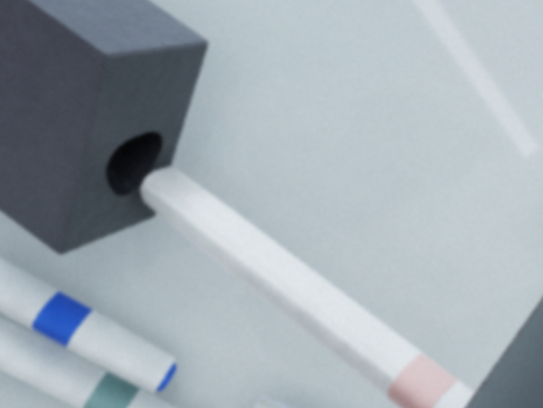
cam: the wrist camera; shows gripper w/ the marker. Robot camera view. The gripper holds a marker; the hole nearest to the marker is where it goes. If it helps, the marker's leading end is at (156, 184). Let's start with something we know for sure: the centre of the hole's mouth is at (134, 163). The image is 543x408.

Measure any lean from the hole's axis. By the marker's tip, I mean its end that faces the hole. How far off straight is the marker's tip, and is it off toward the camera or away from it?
6°, away from the camera
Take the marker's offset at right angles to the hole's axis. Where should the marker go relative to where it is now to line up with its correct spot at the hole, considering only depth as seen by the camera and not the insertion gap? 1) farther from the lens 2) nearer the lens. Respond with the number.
2
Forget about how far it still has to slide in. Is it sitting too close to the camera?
No
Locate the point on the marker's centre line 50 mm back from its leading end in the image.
(296, 293)
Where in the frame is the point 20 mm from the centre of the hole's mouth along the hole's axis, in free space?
(196, 208)
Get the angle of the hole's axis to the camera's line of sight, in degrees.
61 degrees
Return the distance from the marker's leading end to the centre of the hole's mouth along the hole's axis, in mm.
1.2 mm
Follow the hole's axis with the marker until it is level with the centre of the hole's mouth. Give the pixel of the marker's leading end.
(152, 181)
